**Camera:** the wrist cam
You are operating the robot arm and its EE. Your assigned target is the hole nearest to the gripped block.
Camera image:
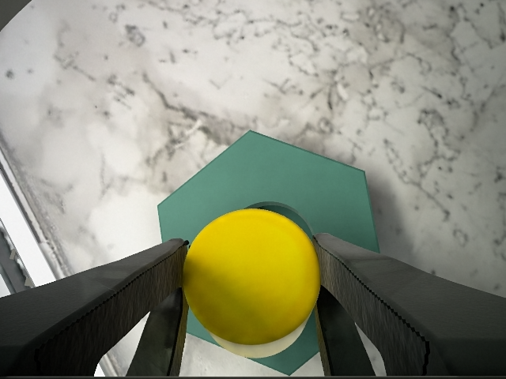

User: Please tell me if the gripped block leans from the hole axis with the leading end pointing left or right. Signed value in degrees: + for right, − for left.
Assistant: -3
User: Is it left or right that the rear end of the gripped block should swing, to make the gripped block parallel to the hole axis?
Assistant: Left
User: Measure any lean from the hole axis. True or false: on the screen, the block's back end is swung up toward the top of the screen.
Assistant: True
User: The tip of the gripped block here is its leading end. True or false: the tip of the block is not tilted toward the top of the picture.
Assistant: True
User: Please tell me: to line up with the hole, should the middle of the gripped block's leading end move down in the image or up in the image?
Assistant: Up
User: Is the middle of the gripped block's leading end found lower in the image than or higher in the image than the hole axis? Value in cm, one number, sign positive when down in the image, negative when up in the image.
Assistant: +1.35
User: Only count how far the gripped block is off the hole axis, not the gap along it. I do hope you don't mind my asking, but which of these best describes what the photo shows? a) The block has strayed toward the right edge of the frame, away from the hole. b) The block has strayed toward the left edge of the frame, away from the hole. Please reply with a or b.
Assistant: b
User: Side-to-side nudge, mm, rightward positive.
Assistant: 2.7 mm
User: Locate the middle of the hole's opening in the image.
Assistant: (268, 249)
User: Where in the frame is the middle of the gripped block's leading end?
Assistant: (255, 300)
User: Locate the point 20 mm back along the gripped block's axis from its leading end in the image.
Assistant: (253, 283)
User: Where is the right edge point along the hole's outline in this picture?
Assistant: (317, 249)
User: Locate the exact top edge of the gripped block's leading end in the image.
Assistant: (255, 248)
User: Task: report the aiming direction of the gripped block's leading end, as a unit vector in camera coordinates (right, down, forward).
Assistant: [0.03, 0.43, 0.90]
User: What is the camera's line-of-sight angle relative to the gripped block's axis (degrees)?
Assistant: 12
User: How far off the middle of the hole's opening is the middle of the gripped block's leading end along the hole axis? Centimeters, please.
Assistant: Unclear from nearly end-on: roughly 1.30 to 2.80 cm. A side view would settle it.
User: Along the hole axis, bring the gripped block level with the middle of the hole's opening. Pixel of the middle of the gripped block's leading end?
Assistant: (260, 290)
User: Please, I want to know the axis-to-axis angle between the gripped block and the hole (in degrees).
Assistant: 20
